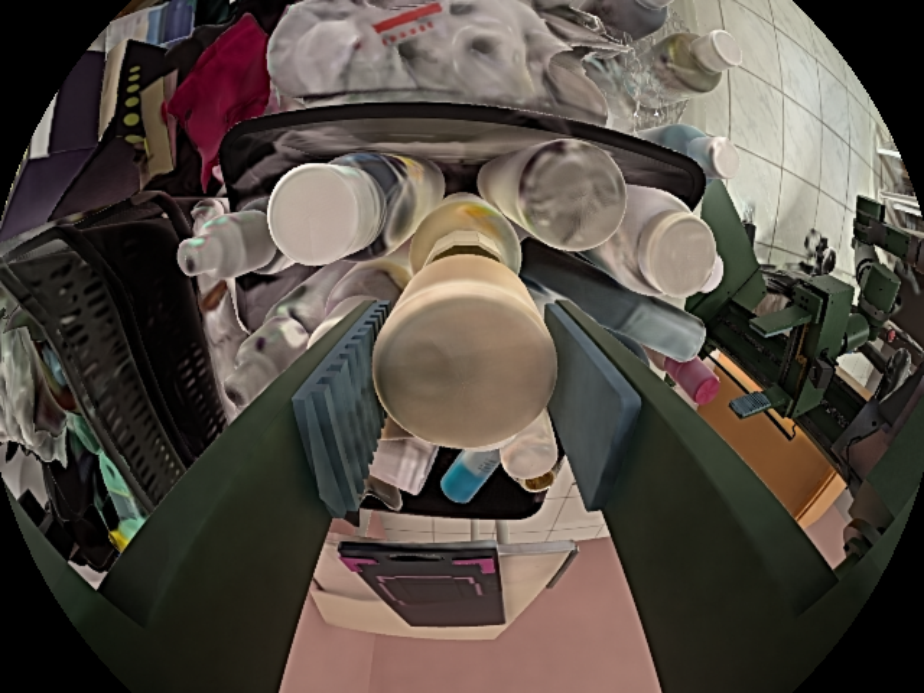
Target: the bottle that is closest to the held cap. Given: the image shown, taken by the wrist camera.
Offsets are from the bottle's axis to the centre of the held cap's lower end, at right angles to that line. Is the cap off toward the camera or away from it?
away
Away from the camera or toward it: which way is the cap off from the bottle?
away
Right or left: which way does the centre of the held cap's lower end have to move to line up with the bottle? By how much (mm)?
Right, 0.2 mm
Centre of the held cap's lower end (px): [466, 322]
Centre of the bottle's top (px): [465, 286]
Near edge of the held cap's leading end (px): [464, 253]
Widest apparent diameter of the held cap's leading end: 136 px
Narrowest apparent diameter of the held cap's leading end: 127 px
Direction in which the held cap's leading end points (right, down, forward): [0.00, -0.43, 0.90]
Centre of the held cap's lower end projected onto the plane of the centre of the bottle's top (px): [465, 292]
